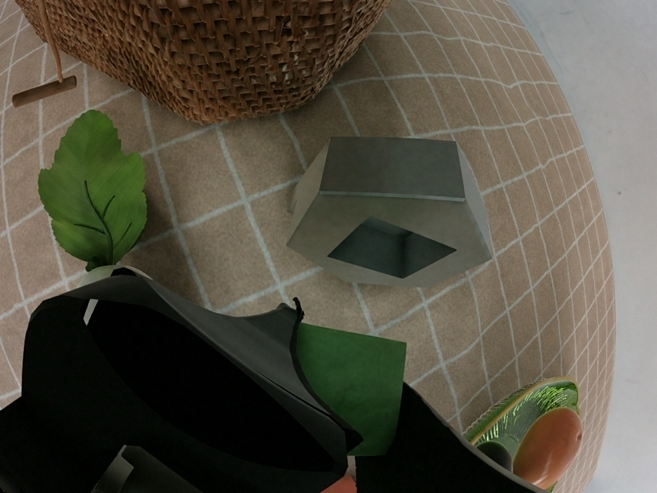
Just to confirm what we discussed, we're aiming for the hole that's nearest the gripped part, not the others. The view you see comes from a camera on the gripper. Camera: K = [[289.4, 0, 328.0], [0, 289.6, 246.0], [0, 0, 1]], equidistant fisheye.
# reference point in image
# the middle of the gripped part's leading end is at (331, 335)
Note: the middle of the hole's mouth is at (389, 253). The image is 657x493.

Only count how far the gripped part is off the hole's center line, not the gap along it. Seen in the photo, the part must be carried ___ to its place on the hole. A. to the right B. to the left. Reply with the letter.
A
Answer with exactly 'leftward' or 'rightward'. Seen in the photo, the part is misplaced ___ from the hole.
leftward
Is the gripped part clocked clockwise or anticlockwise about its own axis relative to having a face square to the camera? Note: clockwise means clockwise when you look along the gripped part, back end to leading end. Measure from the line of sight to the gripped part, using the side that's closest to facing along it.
clockwise
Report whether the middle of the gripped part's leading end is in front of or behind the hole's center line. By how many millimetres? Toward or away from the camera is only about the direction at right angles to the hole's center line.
in front, 5.6 mm
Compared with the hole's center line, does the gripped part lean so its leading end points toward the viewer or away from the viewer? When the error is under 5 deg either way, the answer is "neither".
neither
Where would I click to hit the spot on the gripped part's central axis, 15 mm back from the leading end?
(323, 382)
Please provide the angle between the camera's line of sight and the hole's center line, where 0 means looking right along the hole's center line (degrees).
64 deg
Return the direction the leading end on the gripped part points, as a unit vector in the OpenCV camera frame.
[0.15, -0.89, 0.44]
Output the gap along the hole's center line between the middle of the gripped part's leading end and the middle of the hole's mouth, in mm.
33.5 mm
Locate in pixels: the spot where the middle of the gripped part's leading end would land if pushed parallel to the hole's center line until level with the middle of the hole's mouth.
(345, 241)
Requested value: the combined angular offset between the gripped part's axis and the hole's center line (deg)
0 deg
